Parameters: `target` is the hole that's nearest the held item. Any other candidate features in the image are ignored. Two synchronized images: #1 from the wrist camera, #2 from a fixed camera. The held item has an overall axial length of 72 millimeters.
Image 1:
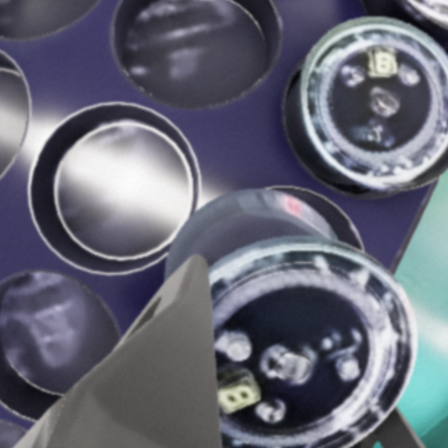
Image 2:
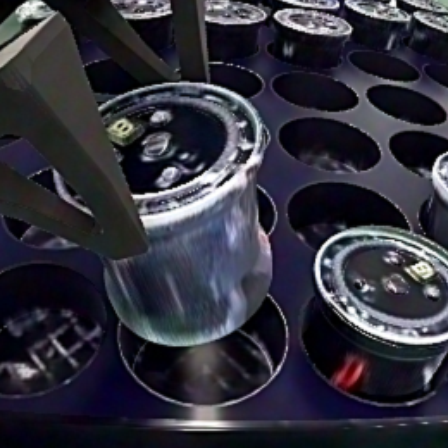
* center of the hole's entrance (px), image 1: [285, 271]
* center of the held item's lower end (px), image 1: [253, 274]
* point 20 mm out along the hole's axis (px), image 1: [295, 279]
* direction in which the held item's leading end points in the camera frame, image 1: [-0.16, -0.44, 0.89]
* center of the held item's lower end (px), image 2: [190, 275]
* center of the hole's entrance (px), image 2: [202, 331]
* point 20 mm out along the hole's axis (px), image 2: [203, 299]
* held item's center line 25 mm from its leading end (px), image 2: [179, 235]
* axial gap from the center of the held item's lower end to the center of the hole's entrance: 17.8 mm
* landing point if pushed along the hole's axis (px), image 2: [190, 303]
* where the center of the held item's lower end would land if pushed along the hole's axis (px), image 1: [248, 268]

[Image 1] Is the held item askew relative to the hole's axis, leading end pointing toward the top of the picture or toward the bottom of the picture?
up

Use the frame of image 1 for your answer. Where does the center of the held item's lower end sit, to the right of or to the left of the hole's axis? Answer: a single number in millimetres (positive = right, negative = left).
-16.5

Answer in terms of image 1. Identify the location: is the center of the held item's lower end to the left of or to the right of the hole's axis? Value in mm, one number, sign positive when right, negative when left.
-16.5

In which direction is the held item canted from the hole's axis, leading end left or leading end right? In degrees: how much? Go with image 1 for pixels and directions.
1 deg left

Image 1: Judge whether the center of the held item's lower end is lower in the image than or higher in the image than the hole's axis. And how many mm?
1.6 mm higher

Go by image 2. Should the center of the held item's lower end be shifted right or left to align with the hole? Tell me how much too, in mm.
5.7 mm right

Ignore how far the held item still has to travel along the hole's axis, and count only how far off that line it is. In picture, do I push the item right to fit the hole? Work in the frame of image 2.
Yes
